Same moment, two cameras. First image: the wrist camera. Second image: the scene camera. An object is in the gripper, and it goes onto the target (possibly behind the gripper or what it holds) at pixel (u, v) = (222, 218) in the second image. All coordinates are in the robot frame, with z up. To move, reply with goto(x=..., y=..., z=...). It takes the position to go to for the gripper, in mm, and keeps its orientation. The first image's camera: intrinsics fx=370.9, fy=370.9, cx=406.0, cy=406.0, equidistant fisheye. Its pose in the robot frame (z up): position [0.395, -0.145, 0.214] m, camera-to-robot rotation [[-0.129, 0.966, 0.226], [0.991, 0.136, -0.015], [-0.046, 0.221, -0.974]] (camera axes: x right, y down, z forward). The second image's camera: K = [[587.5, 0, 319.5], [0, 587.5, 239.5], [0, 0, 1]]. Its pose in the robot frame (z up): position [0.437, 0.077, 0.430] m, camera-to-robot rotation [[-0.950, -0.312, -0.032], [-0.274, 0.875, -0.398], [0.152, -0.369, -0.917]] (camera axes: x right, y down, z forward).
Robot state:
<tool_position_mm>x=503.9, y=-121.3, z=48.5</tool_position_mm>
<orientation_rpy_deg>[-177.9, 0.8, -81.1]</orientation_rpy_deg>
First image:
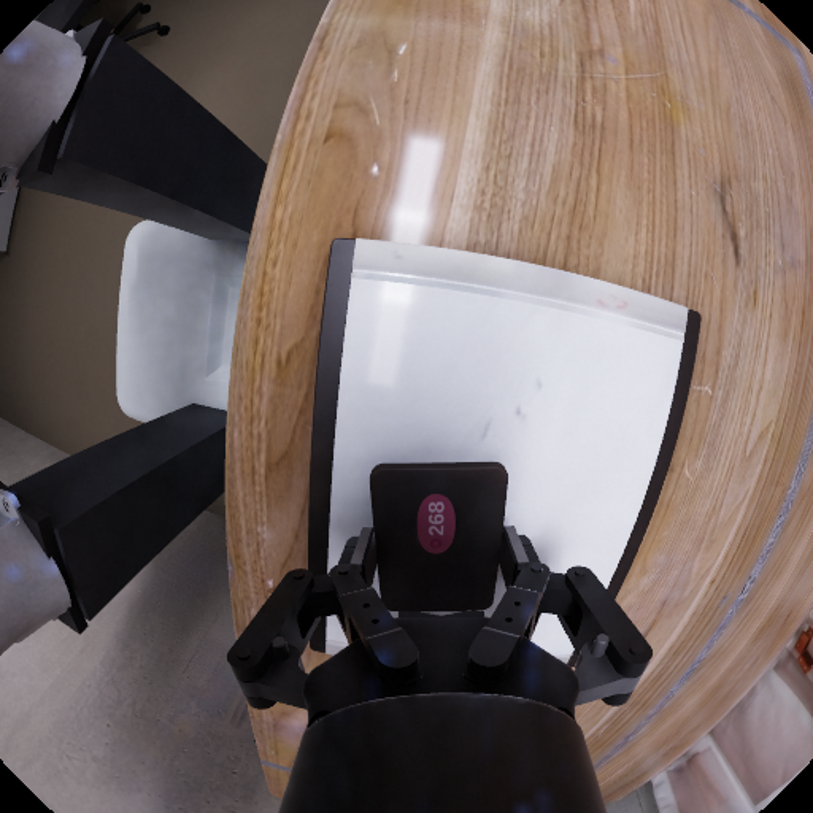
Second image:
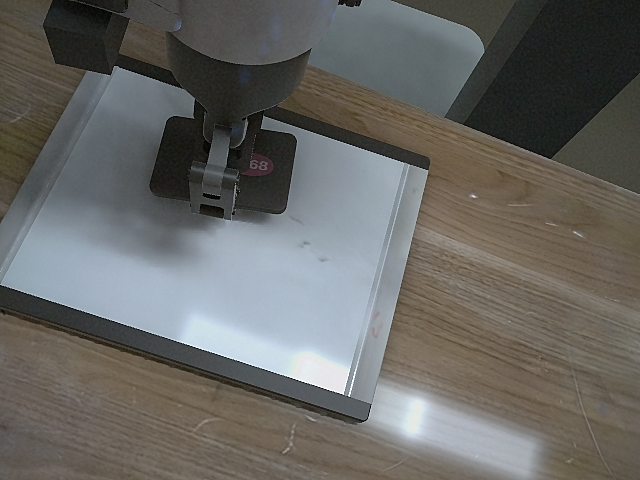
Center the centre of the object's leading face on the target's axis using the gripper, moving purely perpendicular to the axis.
goto(x=495.0, y=-88.4, z=48.5)

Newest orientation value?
[-177.9, 0.8, -81.1]

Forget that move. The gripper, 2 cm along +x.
goto(x=523.9, y=-121.3, z=48.5)
